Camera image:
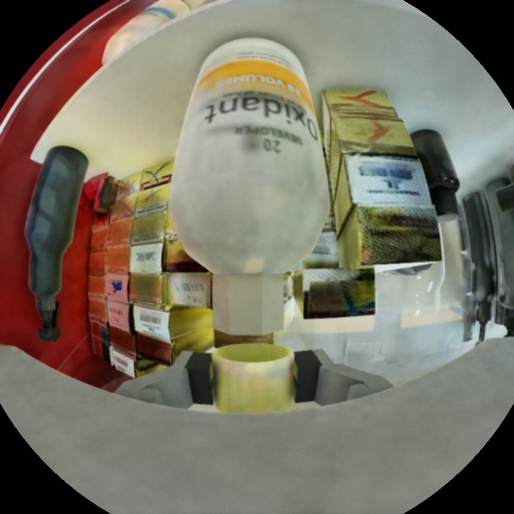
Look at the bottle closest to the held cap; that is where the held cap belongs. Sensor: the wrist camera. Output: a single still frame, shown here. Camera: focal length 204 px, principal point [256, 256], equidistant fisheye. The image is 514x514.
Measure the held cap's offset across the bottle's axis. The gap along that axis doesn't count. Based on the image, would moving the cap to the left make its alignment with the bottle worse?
No

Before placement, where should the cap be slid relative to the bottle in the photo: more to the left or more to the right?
It should be slid more to the left.

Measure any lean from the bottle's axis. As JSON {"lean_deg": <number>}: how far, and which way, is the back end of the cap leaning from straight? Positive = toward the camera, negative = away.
{"lean_deg": 5}

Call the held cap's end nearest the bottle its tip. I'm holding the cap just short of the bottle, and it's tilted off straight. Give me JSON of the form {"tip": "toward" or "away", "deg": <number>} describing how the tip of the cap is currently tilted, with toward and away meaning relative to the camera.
{"tip": "away", "deg": 5}

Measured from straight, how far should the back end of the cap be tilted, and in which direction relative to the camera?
5°, away from the camera
